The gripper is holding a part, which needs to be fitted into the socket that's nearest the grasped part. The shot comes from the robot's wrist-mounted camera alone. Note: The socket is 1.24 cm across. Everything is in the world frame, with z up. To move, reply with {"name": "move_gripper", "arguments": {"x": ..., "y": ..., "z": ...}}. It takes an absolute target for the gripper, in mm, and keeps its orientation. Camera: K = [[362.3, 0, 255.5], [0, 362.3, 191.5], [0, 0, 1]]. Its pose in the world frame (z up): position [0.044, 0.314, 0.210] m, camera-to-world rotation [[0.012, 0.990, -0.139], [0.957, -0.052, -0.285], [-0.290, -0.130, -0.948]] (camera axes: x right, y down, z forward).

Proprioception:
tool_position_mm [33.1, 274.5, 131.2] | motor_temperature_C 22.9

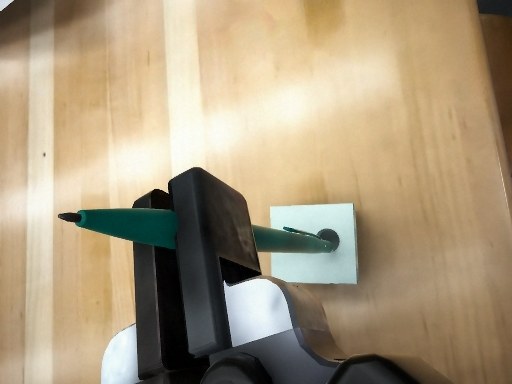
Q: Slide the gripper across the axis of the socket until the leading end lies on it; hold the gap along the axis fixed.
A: {"name": "move_gripper", "arguments": {"x": 30.0, "y": 274.3, "z": 131.2}}
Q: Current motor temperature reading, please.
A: 22.9 C
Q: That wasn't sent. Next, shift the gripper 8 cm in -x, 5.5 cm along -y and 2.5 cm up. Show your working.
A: Now at [33.1, 274.5, 131.2]
Move by [-80.0, -55.0, 25.0]
x: 33.1 - 80.0 = -46.9
y: 274.5 - 55.0 = 219.5
z: 131.2 + 25.0 = 156.2
=> {"name": "move_gripper", "arguments": {"x": -46.9, "y": 219.5, "z": 156.2}}
